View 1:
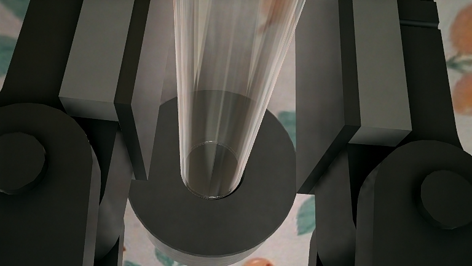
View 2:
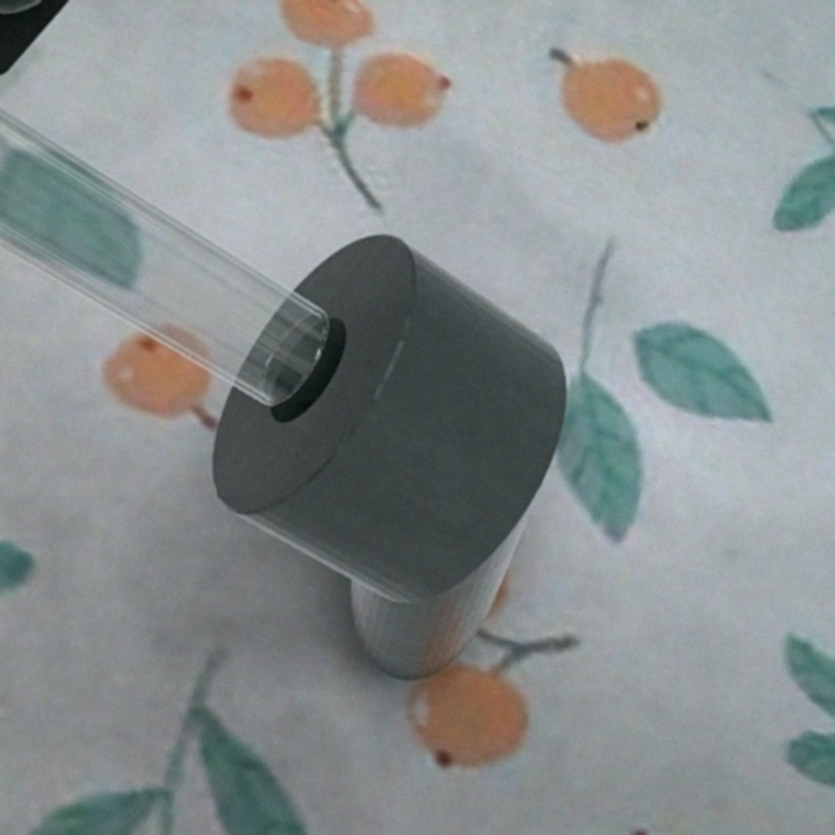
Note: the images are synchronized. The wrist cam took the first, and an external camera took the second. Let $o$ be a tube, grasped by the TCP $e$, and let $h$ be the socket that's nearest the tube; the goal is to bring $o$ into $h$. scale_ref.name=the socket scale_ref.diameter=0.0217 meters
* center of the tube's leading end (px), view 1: (211, 169)
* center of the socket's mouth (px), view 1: (213, 167)
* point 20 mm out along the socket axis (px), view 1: (216, 147)
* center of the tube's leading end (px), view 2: (294, 357)
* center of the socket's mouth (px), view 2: (307, 369)
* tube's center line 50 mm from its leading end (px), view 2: (55, 211)
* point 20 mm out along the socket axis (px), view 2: (219, 314)
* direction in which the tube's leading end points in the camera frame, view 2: [0.76, 0.47, 0.46]
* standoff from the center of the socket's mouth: 4.3 mm
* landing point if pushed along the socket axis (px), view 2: (313, 369)
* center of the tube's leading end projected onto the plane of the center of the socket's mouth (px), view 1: (210, 173)
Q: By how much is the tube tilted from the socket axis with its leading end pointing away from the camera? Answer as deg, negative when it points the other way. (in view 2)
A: -0.7
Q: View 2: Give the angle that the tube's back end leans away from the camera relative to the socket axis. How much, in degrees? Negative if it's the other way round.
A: 0.7
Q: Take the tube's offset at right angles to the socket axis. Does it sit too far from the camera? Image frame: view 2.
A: No.
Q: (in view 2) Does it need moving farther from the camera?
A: Yes.
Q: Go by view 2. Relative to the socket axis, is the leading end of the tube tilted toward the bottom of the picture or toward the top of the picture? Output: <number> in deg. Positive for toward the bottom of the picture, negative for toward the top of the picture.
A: -0.6
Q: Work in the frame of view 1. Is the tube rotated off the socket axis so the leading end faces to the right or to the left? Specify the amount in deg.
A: right, 0.2°
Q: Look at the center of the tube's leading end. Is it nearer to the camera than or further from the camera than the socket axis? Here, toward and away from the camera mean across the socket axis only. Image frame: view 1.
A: nearer
